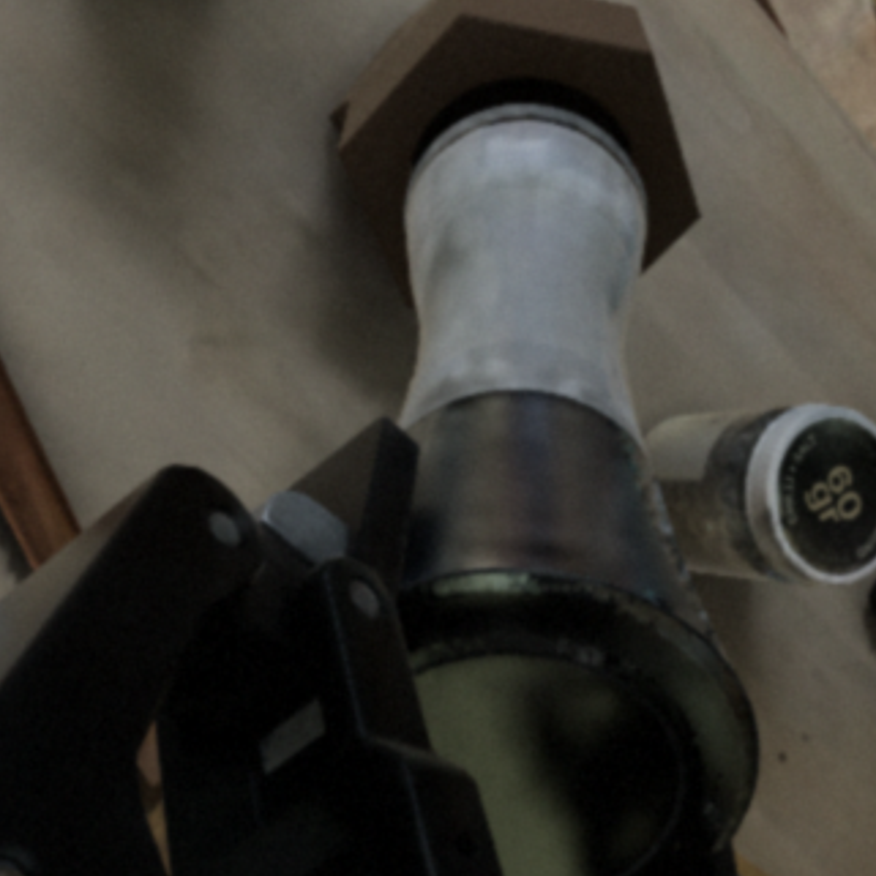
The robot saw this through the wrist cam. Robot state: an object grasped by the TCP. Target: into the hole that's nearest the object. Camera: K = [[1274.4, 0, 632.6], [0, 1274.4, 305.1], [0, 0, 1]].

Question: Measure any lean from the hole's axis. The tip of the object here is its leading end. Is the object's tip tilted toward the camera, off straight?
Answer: No.
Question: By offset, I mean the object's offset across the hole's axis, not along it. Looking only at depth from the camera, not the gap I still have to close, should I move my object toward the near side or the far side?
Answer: Toward the far side.
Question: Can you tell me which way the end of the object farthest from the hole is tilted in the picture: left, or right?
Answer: Left
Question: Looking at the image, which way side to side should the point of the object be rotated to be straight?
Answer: Left
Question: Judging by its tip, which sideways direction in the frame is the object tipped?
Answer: Right
